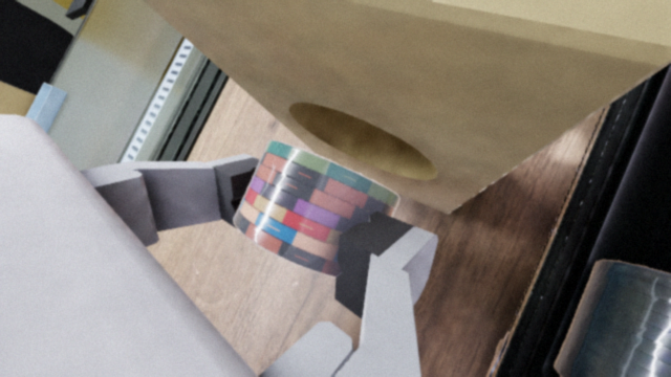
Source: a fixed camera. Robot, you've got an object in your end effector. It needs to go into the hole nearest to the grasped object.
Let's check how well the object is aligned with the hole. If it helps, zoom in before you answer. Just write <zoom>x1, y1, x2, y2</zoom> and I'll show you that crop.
<zoom>220, 30, 530, 340</zoom>
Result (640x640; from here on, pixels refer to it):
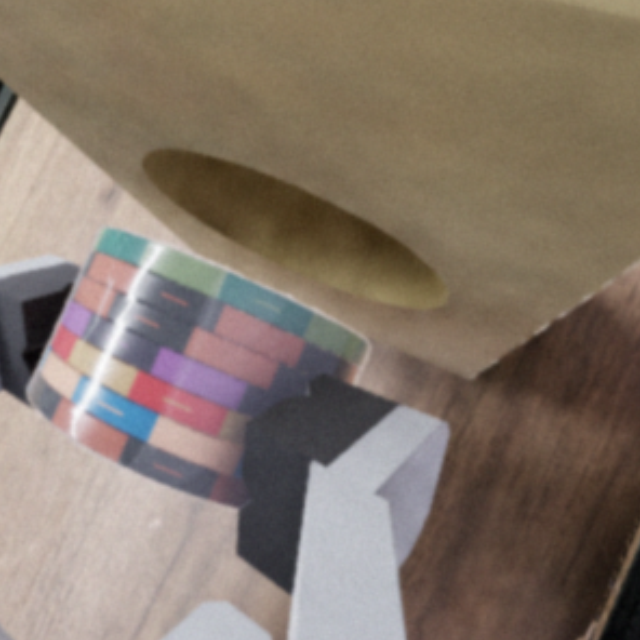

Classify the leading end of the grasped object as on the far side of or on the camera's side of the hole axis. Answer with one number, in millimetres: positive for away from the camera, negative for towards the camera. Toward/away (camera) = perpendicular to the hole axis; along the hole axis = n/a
6.8

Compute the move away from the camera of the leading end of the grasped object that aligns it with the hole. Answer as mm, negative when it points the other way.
-6.8

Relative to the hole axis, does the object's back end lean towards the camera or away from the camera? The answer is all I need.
away

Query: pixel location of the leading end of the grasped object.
[238, 284]

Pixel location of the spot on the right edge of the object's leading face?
[371, 343]

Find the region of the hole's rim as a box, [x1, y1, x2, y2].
[142, 149, 449, 308]

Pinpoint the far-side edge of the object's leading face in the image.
[236, 294]

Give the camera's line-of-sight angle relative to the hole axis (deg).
77

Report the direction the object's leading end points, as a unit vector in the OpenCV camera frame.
[0.40, -0.92, 0.01]

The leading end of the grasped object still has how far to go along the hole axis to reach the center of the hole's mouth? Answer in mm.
7.6 mm

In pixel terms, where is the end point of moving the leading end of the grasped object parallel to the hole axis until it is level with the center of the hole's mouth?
[261, 236]

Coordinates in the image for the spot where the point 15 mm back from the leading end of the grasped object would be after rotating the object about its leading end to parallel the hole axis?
[193, 380]
